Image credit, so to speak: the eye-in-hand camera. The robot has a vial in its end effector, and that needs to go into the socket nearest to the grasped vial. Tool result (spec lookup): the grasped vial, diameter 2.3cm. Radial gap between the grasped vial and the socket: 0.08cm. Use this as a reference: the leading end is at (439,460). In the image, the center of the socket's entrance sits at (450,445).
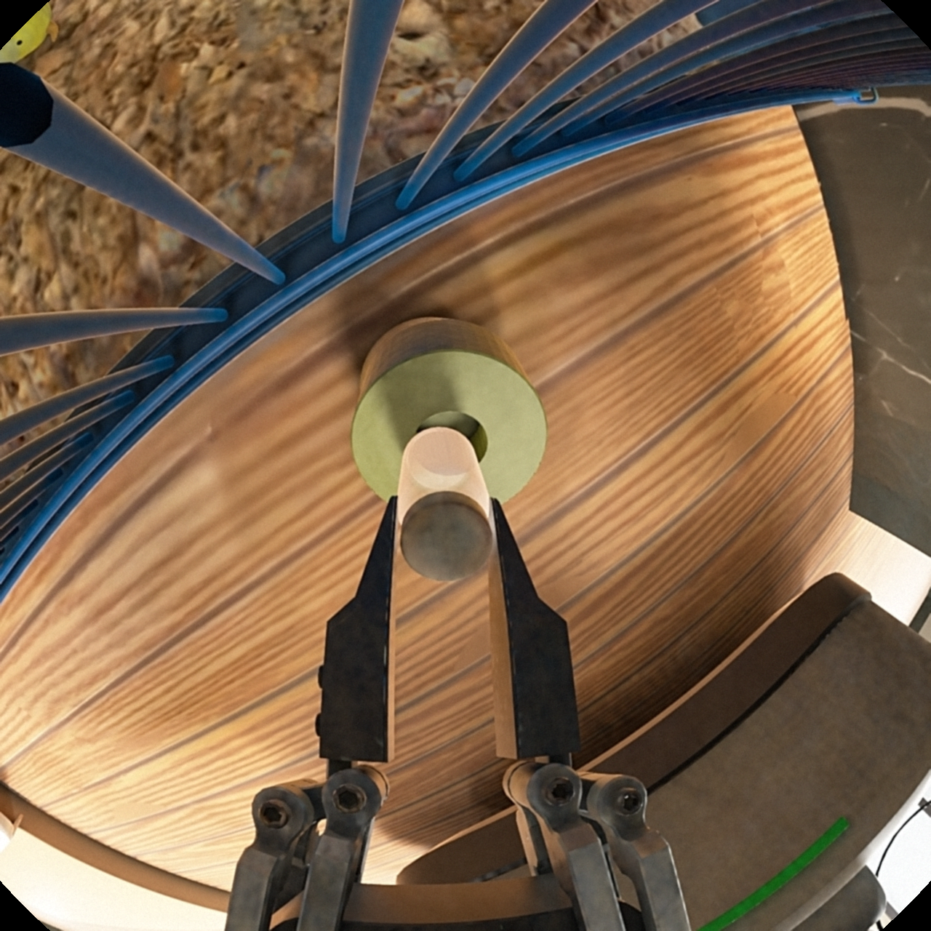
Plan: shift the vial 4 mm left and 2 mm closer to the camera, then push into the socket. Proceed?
No. That move goes the wrong way. Swing the vial's rear end 14° farther from the camera, pivoting on its leading end. Move the vial 4 mm right and 2 mm closer to the camera. Then guide it straight in.
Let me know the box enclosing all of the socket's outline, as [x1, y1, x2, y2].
[412, 411, 487, 475]
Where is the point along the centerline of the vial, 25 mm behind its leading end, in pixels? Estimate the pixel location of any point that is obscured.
(441,492)
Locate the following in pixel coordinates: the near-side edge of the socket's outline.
(447,411)
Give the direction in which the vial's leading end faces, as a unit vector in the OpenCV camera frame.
[-0.09, -0.35, 0.93]
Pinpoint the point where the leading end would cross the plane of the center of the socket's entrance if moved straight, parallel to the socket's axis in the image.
(438,451)
